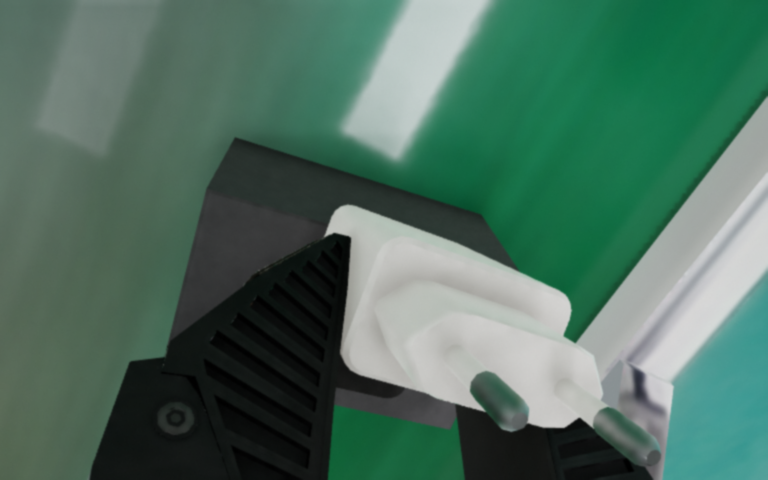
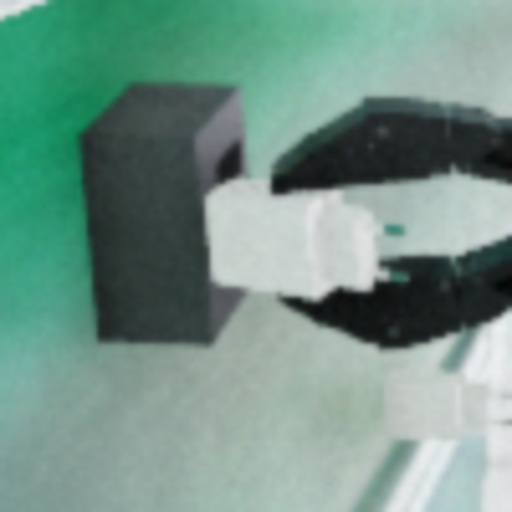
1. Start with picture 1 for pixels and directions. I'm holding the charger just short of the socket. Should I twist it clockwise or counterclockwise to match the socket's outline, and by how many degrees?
Counterclockwise, 4 degrees.
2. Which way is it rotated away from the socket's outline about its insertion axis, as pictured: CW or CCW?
CW
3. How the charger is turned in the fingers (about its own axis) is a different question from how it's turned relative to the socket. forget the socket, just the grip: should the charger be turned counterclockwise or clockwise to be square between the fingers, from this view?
clockwise
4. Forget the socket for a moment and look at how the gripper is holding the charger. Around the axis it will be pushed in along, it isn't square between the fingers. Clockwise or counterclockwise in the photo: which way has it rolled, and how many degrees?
counterclockwise, 2 degrees
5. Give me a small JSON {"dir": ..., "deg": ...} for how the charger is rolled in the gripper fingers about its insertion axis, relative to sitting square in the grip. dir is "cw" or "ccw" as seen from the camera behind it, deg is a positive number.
{"dir": "ccw", "deg": 2}
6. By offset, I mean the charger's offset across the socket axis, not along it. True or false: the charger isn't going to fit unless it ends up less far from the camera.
False
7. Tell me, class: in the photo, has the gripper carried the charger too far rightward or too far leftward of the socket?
It has carried it too far rightward.
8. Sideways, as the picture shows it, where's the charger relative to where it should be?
Too far right
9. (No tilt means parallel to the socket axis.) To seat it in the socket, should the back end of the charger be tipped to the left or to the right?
left
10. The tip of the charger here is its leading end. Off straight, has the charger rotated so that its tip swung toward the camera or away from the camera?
Away from the camera
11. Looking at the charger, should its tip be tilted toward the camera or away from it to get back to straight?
toward
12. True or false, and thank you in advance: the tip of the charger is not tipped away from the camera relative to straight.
False
